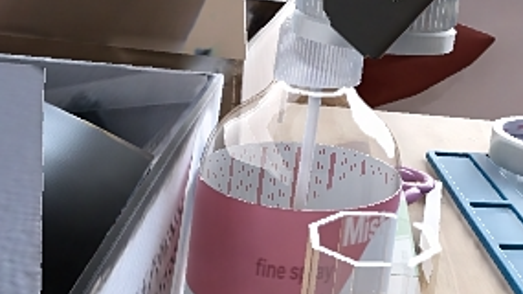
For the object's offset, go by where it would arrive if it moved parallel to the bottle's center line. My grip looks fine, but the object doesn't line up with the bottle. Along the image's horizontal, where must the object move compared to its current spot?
To the right of it.
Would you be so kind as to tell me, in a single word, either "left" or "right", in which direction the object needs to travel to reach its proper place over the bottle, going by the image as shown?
right
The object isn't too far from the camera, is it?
Yes, it is.
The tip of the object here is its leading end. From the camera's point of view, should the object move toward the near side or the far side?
Toward the near side.
